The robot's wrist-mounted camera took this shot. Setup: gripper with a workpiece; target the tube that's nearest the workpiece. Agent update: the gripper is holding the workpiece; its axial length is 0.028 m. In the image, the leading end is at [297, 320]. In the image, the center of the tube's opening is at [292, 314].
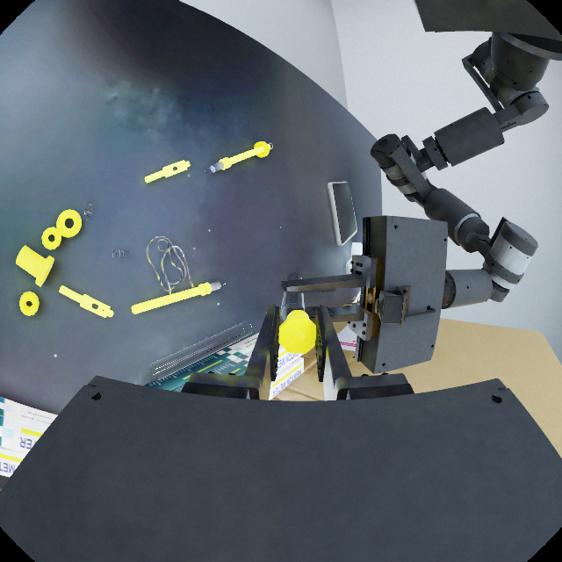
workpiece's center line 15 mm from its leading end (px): [298, 328]
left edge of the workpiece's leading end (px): [286, 320]
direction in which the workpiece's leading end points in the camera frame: [0.06, -0.20, 0.98]
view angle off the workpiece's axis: 20°
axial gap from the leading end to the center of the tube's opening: 14.7 mm
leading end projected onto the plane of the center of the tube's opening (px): [297, 313]
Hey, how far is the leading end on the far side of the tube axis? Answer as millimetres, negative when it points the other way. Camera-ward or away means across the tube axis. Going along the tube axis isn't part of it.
-0.2
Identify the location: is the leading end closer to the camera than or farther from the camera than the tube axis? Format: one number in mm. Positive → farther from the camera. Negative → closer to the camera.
-0.2
